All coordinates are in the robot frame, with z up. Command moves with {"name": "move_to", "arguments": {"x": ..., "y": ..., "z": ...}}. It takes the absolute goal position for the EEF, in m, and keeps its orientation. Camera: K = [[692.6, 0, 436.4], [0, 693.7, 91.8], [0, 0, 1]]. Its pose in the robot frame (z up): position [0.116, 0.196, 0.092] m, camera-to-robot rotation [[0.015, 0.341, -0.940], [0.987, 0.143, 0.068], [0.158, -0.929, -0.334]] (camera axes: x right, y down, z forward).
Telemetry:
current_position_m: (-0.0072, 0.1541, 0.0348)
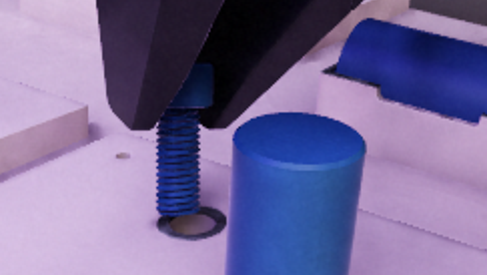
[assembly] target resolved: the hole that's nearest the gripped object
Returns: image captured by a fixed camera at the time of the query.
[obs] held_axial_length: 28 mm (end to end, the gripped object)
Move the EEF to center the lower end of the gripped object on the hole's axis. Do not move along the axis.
{"name": "move_to", "arguments": {"x": -0.0093, "y": 0.1564, "z": 0.0348}}
